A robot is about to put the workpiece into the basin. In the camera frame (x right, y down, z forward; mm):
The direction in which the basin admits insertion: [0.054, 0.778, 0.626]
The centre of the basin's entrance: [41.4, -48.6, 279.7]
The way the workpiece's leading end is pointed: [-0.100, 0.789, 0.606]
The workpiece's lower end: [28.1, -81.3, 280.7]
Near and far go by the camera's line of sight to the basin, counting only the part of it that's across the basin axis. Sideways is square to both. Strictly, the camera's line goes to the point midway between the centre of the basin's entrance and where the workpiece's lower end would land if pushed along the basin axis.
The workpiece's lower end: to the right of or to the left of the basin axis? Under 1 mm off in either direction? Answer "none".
left
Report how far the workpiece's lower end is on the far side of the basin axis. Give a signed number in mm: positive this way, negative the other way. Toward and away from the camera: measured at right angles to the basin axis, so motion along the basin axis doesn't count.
19.9
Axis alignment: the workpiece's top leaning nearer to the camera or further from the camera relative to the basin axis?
further
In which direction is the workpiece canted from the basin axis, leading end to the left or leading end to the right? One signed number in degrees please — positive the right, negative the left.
-9
